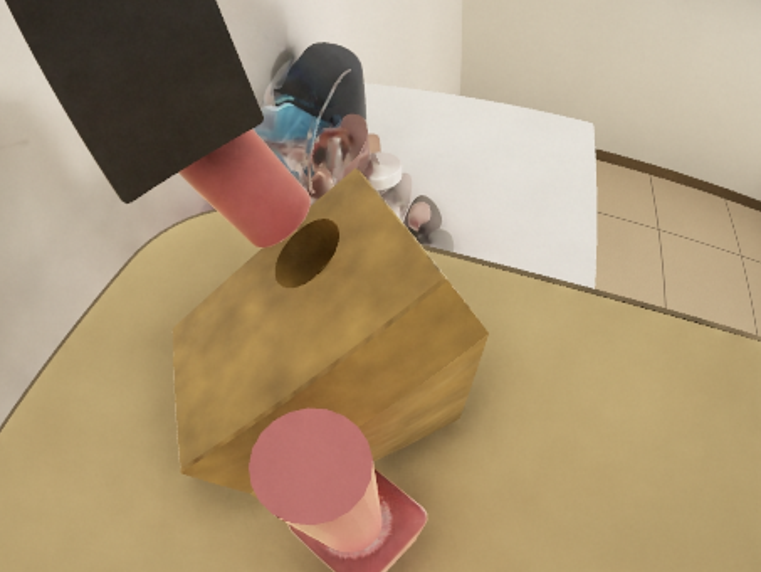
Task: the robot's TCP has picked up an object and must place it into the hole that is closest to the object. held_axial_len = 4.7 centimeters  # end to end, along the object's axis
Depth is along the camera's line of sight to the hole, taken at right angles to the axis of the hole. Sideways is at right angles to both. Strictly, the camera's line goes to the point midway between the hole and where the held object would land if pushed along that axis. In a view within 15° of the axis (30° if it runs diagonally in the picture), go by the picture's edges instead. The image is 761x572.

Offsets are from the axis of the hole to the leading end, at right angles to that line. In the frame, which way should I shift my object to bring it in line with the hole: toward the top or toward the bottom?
bottom
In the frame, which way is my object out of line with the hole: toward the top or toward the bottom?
top
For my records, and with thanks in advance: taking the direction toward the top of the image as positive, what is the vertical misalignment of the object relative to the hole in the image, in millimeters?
+1.7 mm
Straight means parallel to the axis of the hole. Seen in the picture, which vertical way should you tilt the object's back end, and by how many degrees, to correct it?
Down, 4°
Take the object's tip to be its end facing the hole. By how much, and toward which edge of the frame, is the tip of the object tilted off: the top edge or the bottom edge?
4° toward the bottom edge
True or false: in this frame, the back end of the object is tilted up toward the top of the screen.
True
